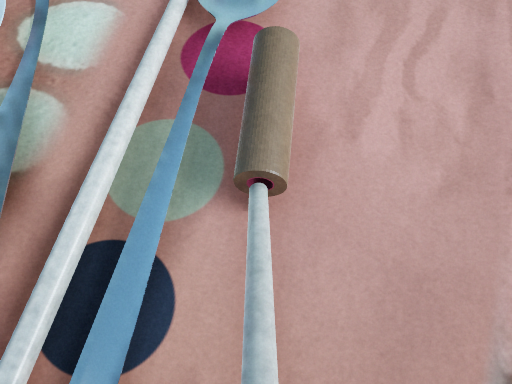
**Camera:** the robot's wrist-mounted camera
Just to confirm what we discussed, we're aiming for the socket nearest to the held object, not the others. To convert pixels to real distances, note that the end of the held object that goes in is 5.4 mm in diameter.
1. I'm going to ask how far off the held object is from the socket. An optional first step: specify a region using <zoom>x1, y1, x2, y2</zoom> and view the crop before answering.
<zoom>140, 130, 320, 310</zoom>
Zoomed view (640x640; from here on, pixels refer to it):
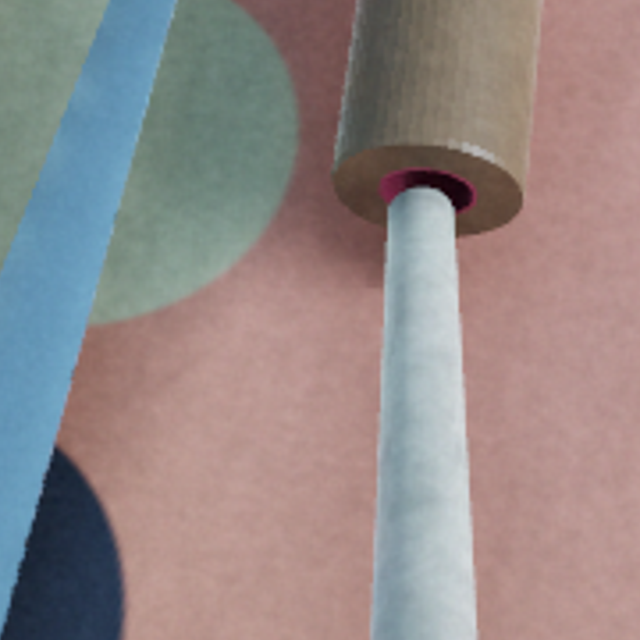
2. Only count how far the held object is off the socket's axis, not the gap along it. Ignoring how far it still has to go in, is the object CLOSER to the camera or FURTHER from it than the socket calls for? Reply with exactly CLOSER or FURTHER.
CLOSER
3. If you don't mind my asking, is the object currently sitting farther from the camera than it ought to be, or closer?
closer
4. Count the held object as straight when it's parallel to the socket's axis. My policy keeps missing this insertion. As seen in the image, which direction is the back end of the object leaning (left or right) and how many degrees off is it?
Right, 4 degrees
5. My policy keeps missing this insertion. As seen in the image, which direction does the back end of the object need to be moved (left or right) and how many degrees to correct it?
Left, 4 degrees
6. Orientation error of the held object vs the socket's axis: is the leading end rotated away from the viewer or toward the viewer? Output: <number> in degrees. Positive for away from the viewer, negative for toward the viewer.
29
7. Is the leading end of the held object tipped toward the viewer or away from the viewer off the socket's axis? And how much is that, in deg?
away, 29°
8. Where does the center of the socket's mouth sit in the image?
x=427, y=192
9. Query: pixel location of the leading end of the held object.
x=420, y=207
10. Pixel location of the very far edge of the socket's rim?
x=425, y=214
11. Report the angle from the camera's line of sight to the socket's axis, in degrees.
62°
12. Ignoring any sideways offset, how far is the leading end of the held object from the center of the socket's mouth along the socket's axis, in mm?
2.3 mm
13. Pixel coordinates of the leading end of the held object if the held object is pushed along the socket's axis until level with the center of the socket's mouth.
x=424, y=179
